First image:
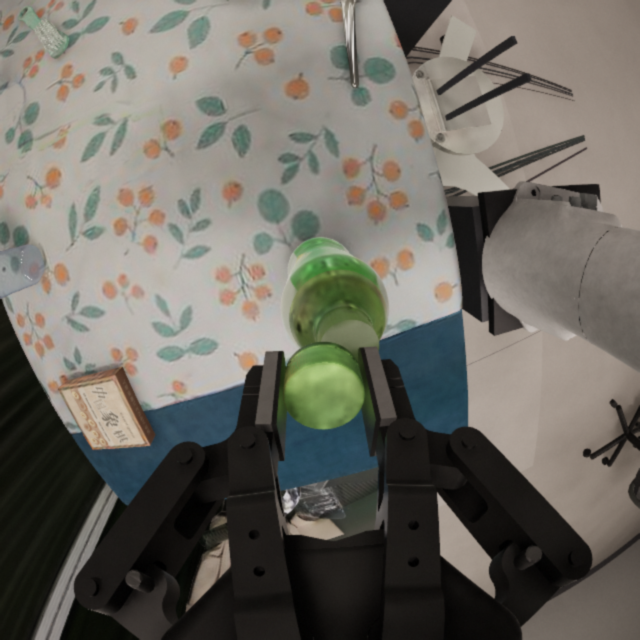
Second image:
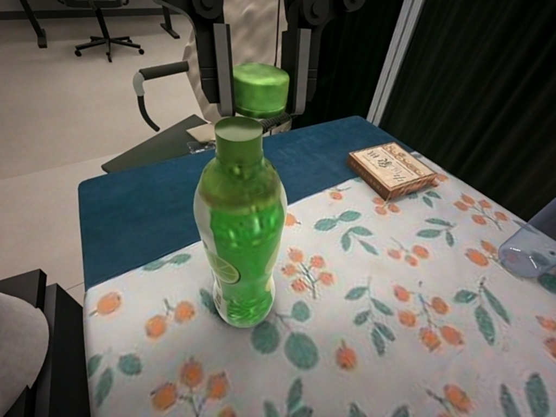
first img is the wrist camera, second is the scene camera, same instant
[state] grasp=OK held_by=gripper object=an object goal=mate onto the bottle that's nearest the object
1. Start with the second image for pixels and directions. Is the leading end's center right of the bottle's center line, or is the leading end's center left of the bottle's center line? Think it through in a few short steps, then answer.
Leading end at (257, 105), bottle at (238, 127)
Gap along the axis ≈ 7.5 mm
Pushed straight on, it lands at (257, 118)
Its miss has a component of 18.9 px right
Scale that way ≈ 1.86 px/mm
Offset = 18.9 / 1.86 = 10.2 mm
So: right
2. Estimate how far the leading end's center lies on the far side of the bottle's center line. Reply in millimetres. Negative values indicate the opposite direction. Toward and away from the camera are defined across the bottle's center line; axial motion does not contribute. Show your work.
The second image: leading end at (257, 105), bottle at (238, 127)
The first image: leading end at (322, 375), bottle at (349, 348)
Let g be the gap along the axis, d the offset away from the second image's camera, and s the offset to the right in the second image
s ≈ 10.2 mm
In the second image it looks 11.4 mm out along the axis: 0.87 g + 0.49 d - 0.02 s = 11.4
In the first image it looks 6.8 mm out along the axis: 0.43 g + 0.79 d - 0.44 s = 6.8
Solving: g = 7.6 mm, d = 10.1 mm
So: 10.1
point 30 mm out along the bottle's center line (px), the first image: (362, 384)
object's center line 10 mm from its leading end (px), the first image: (323, 388)
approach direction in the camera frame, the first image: [-0.06, -0.33, 0.94]
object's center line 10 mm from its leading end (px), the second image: (259, 86)
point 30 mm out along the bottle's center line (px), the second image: (236, 66)
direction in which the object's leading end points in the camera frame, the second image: [-0.11, 0.70, 0.71]
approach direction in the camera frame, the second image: [-0.07, 0.69, 0.72]
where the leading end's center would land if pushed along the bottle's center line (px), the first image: (321, 367)
